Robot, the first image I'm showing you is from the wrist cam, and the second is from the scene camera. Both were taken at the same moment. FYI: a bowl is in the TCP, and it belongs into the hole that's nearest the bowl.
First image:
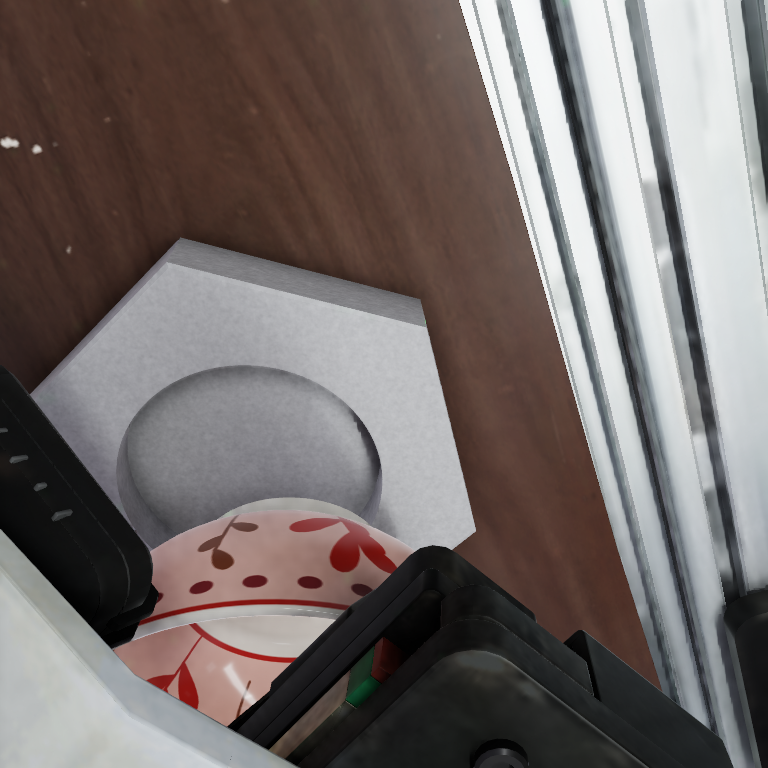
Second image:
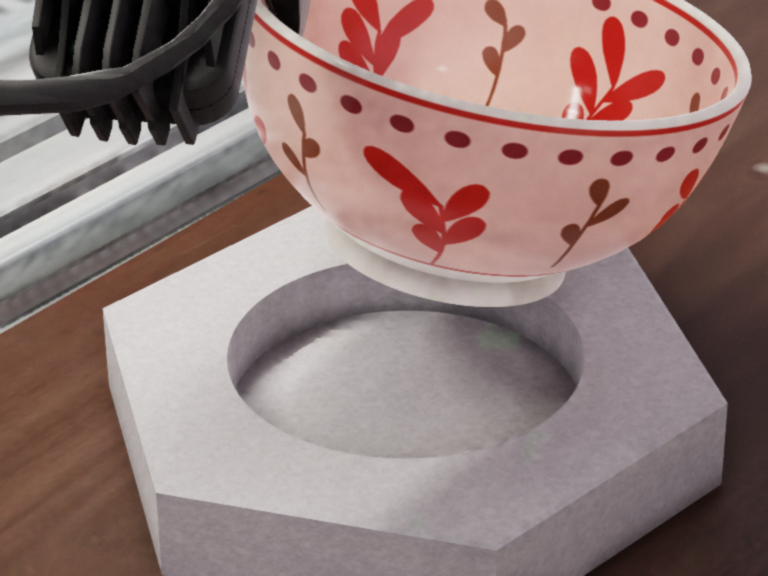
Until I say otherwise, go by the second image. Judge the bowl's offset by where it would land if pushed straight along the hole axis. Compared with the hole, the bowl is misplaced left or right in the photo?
Right
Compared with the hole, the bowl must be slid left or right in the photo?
Left
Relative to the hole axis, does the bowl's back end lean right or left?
right
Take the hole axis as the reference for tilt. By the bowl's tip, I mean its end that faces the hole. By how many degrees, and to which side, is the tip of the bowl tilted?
11° to the left
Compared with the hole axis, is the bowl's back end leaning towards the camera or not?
no
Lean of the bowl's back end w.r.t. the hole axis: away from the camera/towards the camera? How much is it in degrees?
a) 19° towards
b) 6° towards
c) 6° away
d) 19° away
c
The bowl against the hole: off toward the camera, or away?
away
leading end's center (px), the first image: [292, 561]
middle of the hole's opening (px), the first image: [250, 484]
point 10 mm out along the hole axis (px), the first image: [247, 503]
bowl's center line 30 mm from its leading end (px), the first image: [287, 651]
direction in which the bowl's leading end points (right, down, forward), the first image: [-0.03, -0.64, 0.77]
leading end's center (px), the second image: [444, 247]
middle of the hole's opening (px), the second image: [405, 352]
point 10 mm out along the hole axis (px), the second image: [405, 314]
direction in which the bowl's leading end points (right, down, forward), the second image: [-0.19, 0.88, 0.44]
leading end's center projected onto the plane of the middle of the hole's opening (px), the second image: [444, 303]
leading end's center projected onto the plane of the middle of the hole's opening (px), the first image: [295, 530]
